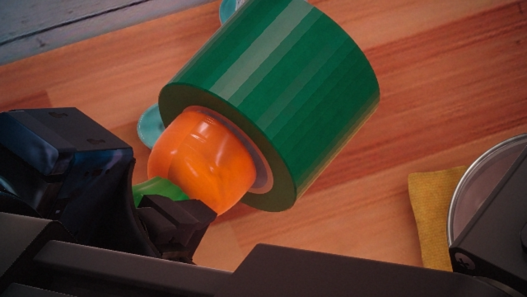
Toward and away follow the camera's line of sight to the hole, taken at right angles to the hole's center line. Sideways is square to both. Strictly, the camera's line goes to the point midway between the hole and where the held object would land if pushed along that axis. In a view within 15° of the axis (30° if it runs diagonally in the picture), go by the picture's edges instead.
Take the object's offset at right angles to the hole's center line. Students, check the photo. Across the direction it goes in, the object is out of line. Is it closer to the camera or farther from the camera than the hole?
Farther

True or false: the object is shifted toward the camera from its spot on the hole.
False

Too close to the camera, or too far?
Too far.

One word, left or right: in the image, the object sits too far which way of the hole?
left

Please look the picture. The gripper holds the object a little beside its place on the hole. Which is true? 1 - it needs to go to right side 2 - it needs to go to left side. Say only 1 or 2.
1

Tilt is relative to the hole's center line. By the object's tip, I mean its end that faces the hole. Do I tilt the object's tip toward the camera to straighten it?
Yes.

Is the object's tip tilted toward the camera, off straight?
No.
